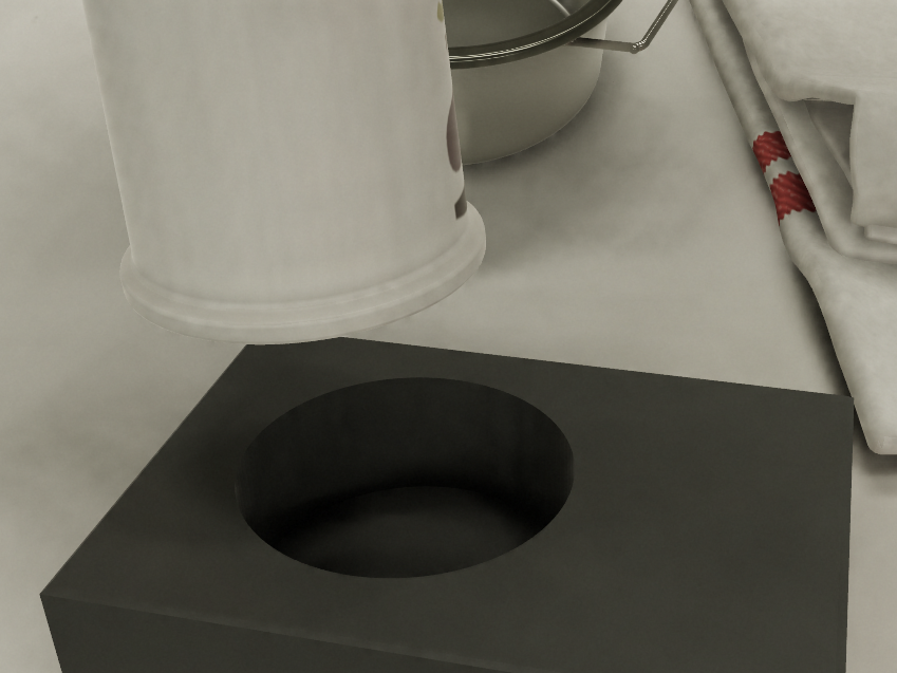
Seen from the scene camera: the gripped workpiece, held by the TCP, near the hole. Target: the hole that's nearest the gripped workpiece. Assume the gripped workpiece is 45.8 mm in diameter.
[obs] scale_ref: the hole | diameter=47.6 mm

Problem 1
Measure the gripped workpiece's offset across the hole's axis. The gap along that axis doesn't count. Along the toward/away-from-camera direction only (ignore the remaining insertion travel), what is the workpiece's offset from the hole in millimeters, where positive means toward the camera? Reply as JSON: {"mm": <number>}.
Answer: {"mm": -2.5}

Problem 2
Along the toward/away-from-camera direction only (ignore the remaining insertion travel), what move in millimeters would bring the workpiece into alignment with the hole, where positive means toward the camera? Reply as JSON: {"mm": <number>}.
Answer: {"mm": 2.5}

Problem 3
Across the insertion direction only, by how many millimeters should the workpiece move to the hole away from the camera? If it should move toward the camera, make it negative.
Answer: -2.5 mm

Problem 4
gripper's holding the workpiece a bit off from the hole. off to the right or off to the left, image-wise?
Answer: to the left

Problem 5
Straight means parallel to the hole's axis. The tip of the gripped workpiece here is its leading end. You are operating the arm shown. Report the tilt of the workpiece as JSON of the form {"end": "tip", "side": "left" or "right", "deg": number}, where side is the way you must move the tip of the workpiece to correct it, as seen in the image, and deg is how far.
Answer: {"end": "tip", "side": "left", "deg": 3}

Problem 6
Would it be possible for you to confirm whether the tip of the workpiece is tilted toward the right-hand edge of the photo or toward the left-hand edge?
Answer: It is tilted toward the right-hand edge.

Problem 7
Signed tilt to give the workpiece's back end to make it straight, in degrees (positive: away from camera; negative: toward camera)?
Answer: -2°

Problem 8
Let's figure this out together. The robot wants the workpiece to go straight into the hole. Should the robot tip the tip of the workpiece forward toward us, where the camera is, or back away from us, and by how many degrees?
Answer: Back away from us, 2 degrees.
